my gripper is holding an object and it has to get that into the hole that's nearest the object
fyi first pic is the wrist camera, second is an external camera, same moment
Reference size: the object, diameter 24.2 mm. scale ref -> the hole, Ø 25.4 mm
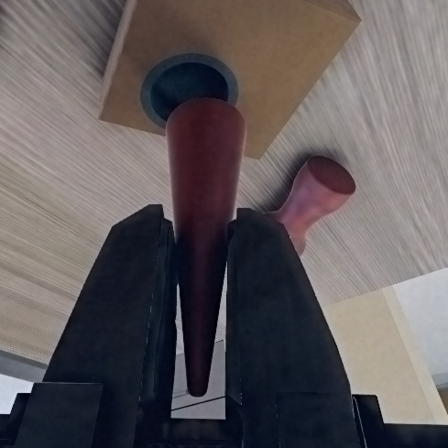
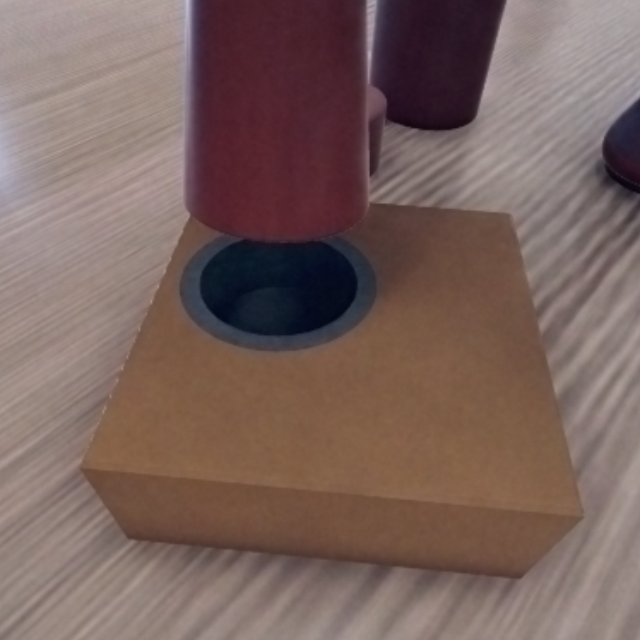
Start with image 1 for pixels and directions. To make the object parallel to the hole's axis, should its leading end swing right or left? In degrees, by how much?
6° left
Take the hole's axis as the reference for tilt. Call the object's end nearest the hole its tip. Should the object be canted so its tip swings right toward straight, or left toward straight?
Left
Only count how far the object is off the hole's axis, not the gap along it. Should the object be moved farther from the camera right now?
No
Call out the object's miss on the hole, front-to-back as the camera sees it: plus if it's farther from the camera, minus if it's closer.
+1 mm
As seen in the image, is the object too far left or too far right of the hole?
Too far right
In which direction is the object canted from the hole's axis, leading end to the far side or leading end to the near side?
far side
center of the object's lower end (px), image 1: (206, 131)
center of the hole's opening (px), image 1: (189, 96)
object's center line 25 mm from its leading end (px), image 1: (204, 190)
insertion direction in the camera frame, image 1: [-0.08, -0.75, 0.66]
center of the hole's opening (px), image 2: (279, 280)
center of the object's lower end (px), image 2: (277, 199)
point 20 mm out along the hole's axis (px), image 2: (273, 156)
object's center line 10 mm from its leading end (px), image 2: (277, 115)
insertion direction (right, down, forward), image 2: [-0.03, 0.60, 0.80]
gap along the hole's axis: 16 mm
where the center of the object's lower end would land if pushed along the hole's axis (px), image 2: (281, 295)
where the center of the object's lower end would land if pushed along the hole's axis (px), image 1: (201, 97)
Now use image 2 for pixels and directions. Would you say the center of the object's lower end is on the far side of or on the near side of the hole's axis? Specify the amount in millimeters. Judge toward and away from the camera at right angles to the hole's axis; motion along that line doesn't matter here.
4 mm to the near side
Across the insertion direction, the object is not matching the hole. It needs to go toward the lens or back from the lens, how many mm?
Back from the lens, 4 mm.
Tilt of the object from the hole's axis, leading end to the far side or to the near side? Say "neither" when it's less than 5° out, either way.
near side
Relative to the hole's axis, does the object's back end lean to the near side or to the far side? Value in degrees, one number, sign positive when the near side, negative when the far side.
-7
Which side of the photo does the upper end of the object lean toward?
The right.
